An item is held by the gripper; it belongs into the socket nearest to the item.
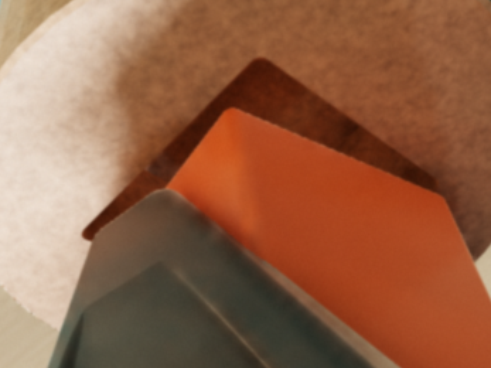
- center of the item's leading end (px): [265, 236]
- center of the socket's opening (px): [263, 209]
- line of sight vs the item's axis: 51°
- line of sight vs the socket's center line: 47°
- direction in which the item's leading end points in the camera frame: [-0.12, -0.67, 0.73]
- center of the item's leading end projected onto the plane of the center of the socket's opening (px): [262, 221]
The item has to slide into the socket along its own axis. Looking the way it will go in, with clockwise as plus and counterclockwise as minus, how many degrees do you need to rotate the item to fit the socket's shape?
+9°
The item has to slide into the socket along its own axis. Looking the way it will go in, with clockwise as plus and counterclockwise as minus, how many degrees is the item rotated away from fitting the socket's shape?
-9°
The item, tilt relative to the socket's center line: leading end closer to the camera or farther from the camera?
closer
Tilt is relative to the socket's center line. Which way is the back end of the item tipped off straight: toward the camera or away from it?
The back end is tipped away from the camera.
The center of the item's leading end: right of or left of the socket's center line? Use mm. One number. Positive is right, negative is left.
0
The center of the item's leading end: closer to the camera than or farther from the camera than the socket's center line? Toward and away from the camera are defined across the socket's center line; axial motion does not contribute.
farther
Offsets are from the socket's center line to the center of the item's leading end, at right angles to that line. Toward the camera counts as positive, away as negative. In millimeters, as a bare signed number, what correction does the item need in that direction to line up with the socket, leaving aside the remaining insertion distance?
2
